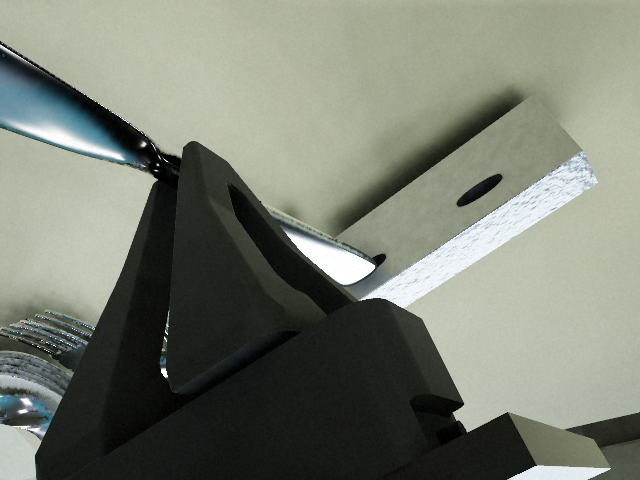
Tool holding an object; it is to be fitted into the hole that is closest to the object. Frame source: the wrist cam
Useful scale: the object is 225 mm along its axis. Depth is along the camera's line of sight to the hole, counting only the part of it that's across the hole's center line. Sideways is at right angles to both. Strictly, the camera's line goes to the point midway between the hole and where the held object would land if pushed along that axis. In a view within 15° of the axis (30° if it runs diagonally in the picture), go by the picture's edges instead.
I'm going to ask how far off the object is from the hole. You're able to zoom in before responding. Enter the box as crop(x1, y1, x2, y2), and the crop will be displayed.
crop(300, 200, 440, 340)
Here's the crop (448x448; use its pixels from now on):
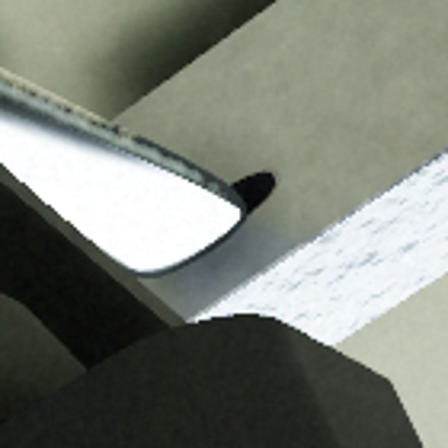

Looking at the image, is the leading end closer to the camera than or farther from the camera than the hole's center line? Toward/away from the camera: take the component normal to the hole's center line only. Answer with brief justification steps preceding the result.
Leading end at (205, 248), hole at (211, 218)
Gap along the axis ≈ 0.1 mm
Pushed straight in, it lands at (206, 248)
Its miss has a component of 12.1 px closer to the camera
Scale that way ≈ 6.34 px/mm
Offset = 12.1 / 6.34 = 1.9 mm
So: Closer

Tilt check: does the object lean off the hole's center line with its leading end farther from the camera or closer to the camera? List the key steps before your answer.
If it were straight, the object would be seen about 37° from end-on
It's seen about 31° from end-on
Its back end leans 37 - 31 = 6° closer to the camera, so its leading end points farther from the camera
So: Farther

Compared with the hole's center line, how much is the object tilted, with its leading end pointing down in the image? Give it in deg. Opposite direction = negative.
-2
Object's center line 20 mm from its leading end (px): (128, 205)
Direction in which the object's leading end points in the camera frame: [0.52, 0.31, 0.80]
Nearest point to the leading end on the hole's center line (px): (211, 218)
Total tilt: 6°
